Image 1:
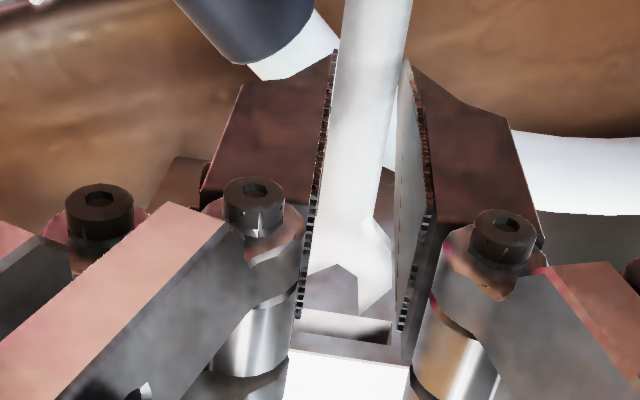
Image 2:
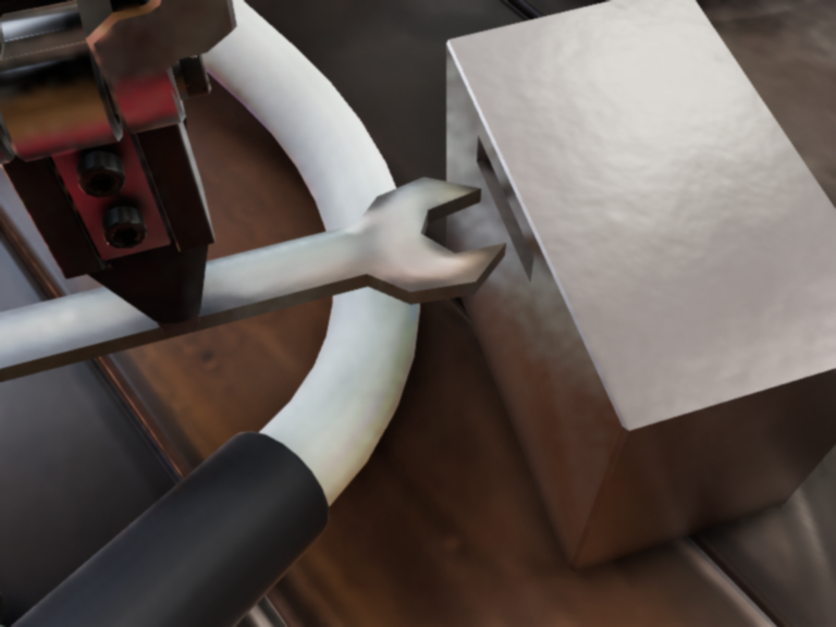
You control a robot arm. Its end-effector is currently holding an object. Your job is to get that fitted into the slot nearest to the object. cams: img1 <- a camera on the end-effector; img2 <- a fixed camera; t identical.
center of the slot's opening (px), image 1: [326, 323]
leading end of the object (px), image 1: [329, 306]
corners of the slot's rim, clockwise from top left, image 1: [264, 302], [391, 321], [391, 345], [258, 325]
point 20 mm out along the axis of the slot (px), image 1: [338, 251]
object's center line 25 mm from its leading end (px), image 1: [344, 215]
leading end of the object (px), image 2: [494, 222]
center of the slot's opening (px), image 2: [503, 207]
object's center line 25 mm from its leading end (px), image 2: [361, 255]
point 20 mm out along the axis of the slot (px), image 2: [396, 235]
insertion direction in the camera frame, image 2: [0.96, -0.27, 0.13]
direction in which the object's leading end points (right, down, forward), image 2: [0.96, -0.25, 0.15]
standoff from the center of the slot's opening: 1.6 mm
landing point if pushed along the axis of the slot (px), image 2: [502, 220]
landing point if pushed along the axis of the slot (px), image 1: [328, 311]
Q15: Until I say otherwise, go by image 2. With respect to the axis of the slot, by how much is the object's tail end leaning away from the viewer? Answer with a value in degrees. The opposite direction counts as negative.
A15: -1
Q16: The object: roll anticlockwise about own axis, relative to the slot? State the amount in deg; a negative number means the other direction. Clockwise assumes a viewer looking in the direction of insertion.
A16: +1
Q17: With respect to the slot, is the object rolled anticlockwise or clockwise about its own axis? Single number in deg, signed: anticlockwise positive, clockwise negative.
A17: +1
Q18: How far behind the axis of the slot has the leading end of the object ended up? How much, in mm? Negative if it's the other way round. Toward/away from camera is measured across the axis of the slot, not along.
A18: +3.4
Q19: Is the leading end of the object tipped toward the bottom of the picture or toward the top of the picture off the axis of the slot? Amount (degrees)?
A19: 1 degree down
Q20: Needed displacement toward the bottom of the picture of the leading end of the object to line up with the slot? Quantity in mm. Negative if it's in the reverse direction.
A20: -2.3
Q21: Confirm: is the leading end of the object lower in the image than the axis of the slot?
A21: yes
